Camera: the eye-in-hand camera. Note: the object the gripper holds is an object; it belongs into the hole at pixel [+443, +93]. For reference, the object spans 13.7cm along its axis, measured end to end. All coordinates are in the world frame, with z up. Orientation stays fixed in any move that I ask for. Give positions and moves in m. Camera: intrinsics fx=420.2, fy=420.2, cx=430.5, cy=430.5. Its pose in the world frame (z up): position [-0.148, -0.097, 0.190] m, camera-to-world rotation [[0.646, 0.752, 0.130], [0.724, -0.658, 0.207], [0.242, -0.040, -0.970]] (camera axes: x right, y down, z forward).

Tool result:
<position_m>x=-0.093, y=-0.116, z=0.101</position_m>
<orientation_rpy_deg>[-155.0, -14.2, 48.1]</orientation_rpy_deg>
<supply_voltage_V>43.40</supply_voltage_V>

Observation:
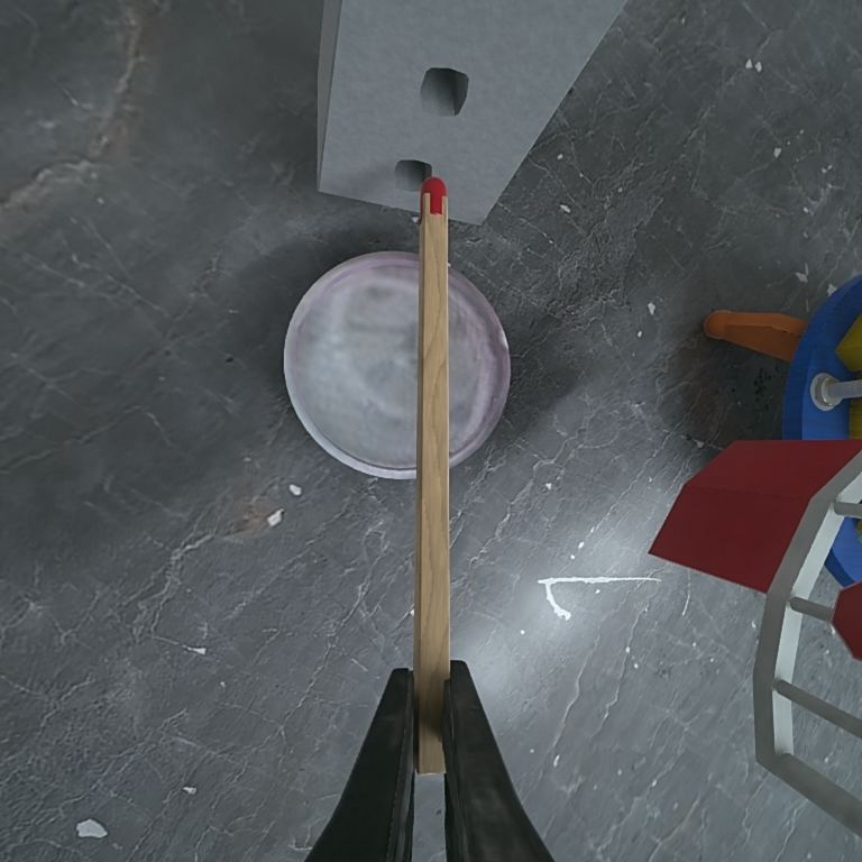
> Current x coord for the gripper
-0.093

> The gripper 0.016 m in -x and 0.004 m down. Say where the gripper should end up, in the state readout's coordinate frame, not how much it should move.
x=-0.109, y=-0.116, z=0.097
